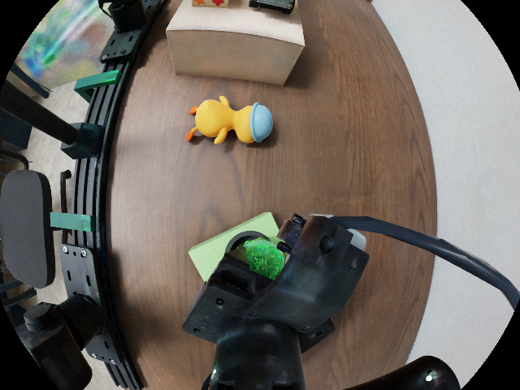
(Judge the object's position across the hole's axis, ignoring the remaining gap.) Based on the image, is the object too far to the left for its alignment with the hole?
No

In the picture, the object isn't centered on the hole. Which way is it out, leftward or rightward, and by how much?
Rightward, 6.6 mm

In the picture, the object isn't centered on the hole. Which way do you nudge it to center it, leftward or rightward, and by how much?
Leftward, 6.6 mm

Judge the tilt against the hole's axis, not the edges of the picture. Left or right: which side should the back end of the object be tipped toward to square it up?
Right

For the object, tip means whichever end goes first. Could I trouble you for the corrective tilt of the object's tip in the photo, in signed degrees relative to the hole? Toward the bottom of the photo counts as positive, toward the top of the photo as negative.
+5°

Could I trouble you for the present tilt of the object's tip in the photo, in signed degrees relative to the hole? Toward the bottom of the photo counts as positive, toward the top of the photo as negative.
-5°

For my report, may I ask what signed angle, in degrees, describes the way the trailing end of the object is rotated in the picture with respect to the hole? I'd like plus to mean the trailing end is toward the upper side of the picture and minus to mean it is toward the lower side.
-5°
